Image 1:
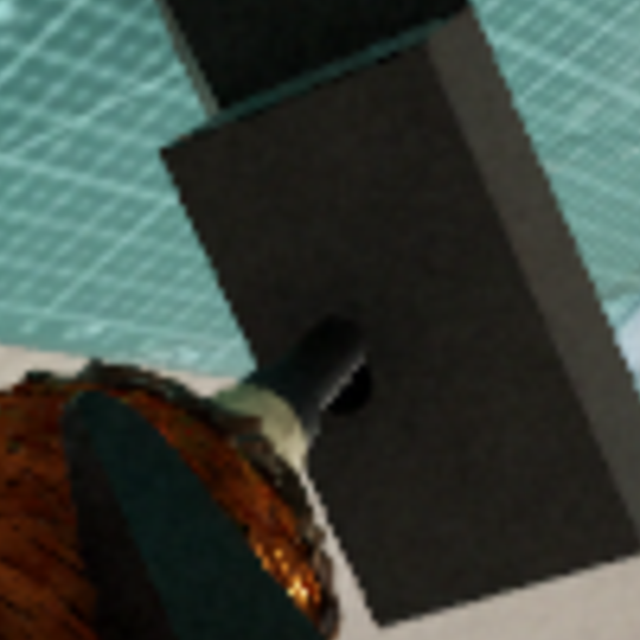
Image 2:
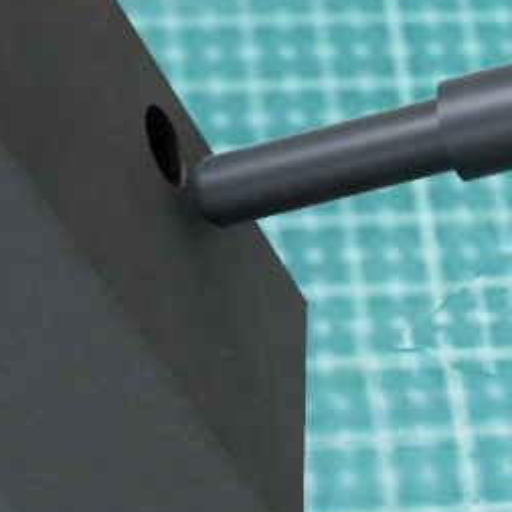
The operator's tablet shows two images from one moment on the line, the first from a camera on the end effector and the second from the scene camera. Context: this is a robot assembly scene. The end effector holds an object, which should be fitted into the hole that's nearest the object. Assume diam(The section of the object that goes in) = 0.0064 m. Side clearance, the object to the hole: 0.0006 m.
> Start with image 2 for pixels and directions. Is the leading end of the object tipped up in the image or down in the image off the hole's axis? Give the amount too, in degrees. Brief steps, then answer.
Leading end at [204, 195]
20 mm back along its center line: [420, 139]
If it were straight, that would be at [417, 125]
The difference has a component of 14.8 px down in the image
At about 11.87 px/mm, that's 14.8 / 11.87 = 1.2 mm
Its tail end leans asin(1.2 / 20) = 3° that way, so its leading end points up in the image
So: 3 deg up

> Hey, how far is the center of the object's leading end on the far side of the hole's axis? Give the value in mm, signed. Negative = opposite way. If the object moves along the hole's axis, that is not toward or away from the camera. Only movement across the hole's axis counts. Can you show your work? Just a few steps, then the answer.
Image 2: leading end at [204, 195], hole at [165, 146]
Image 1: leading end at [339, 342], hole at [338, 381]
Let g be the gap along the axis, d the offset away from image 2's camera, and s the offset downward in image 2
s ≈ 5.1 mm
In image 2 it looks 1.8 mm out along the axis: 0.94 g + 0.33 d = 1.8
In image 1 it looks -2.6 mm across the axis (right is positive): -0.91 d - 0.42 s = -2.6
Solving: g = 1.7 mm, d = 0.5 mm
So: 0.5

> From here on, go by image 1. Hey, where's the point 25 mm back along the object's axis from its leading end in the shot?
[269, 417]

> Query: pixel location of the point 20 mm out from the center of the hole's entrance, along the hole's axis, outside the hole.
[278, 451]

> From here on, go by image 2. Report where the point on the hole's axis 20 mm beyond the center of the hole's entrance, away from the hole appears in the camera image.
[378, 74]

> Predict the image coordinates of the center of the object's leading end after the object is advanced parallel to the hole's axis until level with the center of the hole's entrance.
[186, 201]

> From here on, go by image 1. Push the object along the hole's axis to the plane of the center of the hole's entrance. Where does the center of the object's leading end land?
[343, 337]

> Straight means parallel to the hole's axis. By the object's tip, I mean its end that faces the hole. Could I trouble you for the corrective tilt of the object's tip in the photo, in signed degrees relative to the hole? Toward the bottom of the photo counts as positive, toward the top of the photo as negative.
-3°

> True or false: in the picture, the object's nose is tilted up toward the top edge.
False
